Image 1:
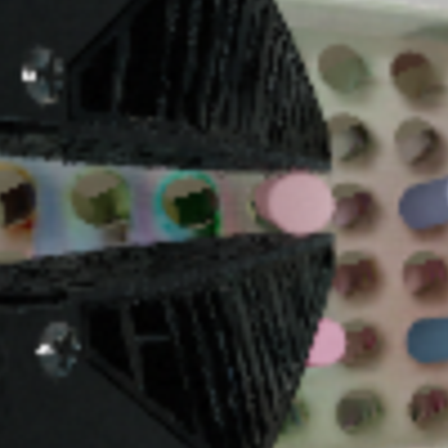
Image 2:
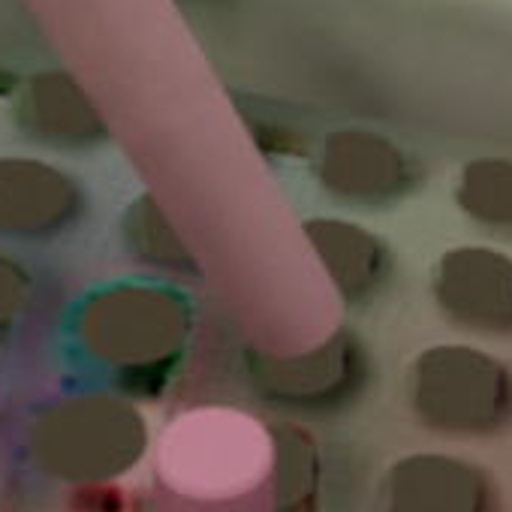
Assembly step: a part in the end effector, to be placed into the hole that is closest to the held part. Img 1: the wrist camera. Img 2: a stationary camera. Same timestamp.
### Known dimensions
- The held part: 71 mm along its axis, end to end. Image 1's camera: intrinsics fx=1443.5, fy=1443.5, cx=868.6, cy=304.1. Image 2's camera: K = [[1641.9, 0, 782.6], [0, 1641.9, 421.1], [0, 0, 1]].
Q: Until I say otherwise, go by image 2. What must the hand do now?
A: Tilt the part's tail end 20.9° to the right and 3.3° further from the camera, pivoting on its leading end. Then guide it straight in.
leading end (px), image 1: (282, 200)
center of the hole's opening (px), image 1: (273, 204)
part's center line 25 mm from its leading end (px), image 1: (287, 201)
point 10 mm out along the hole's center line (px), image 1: (296, 197)
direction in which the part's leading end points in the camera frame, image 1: [-0.40, -0.07, 0.91]
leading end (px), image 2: (294, 316)
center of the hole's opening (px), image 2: (297, 355)
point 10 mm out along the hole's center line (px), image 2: (299, 276)
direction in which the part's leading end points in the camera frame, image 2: [0.11, 0.54, 0.84]
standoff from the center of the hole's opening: 4.8 mm
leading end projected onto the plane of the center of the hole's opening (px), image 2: (293, 353)
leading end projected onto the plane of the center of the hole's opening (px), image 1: (271, 203)

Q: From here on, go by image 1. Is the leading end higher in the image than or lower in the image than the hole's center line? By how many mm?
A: higher, 0.2 mm
